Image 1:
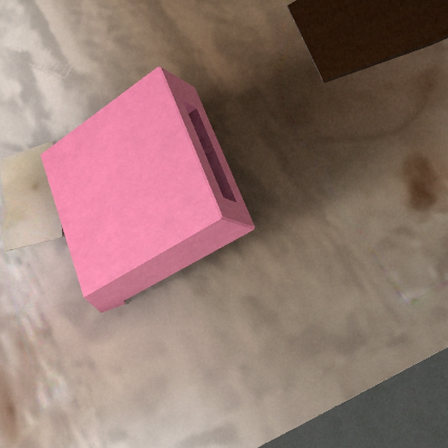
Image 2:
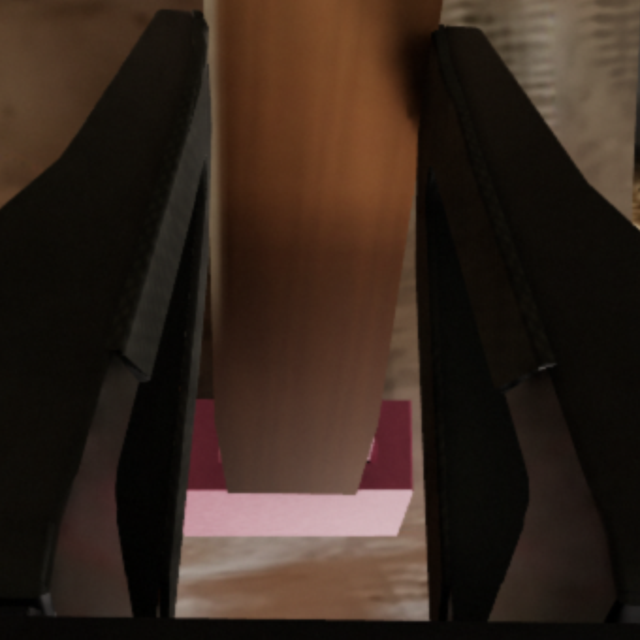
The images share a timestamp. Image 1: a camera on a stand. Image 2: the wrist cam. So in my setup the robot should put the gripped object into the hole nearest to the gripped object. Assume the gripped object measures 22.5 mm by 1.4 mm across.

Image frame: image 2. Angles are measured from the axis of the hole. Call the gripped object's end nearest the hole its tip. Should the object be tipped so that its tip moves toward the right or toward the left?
Its tip should move toward the right.
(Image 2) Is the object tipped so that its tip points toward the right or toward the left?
Its tip points toward the left.
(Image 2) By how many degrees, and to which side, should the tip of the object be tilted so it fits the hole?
1.6° to the right
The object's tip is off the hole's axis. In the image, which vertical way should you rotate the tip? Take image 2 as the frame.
Up
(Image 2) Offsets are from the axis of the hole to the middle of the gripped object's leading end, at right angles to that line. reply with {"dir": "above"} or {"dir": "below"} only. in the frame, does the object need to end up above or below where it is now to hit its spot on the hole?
{"dir": "above"}
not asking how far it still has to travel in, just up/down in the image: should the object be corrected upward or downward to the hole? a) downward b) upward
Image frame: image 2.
b
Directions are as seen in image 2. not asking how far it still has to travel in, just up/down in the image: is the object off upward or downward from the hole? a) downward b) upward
a
